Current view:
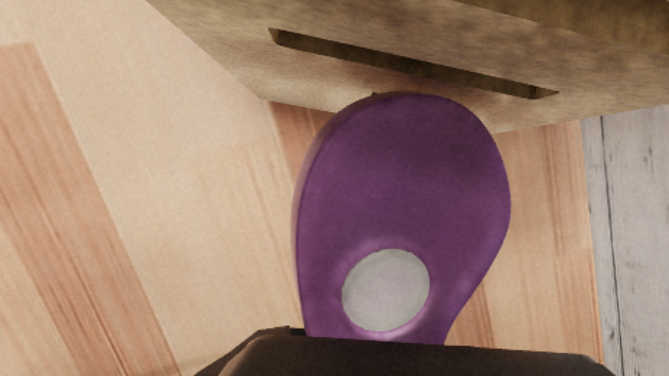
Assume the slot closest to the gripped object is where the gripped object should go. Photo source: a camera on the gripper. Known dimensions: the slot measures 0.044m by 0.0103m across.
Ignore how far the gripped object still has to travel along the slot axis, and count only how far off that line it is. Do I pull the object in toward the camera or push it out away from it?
Pull it in toward the camera, 7.2 mm.

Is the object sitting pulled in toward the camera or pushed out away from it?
Pushed out away from the camera, 7.2 mm.

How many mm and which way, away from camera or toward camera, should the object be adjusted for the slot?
7.2 mm toward the camera.

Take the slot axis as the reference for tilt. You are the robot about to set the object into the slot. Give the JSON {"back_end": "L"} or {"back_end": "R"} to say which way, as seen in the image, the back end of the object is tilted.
{"back_end": "R"}

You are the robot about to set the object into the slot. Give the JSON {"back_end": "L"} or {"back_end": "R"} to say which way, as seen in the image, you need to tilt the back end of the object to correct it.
{"back_end": "L"}

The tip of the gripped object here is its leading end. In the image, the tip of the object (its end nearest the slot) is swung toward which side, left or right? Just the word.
left

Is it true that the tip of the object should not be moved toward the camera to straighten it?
Yes
